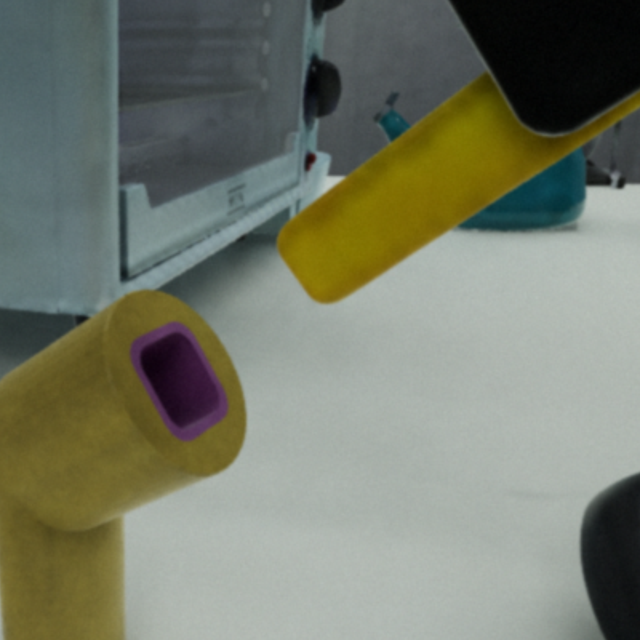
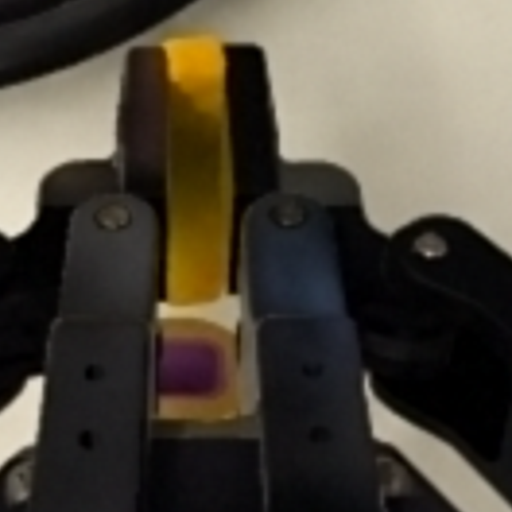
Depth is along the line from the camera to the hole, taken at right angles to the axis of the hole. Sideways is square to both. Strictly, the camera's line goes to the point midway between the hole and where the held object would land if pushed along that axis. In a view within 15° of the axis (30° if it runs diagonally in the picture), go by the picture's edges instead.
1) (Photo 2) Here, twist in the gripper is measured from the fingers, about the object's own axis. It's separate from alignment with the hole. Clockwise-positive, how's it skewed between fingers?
-9°
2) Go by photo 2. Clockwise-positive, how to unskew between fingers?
+9°
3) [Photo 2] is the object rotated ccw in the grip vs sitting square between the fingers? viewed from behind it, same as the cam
yes
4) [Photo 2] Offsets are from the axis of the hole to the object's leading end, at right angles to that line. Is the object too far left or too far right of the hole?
right
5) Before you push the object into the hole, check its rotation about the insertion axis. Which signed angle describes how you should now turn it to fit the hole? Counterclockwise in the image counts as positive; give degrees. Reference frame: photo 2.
-7°
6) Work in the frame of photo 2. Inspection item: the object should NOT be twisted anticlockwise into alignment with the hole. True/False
True
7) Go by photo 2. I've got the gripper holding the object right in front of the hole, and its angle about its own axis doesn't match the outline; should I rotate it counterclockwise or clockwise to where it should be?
Rotate it 7° clockwise.
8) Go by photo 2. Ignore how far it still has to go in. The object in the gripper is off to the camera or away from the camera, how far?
To the camera, 5.1 mm.
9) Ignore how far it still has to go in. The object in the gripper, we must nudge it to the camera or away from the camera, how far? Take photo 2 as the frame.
Away from the camera, 5.1 mm.
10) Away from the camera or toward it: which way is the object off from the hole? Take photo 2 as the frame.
toward
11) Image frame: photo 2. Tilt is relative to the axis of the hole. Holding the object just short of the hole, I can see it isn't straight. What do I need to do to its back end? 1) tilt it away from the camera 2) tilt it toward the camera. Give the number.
1
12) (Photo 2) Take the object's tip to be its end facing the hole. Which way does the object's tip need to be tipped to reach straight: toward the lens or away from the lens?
Toward the lens, by 4°.
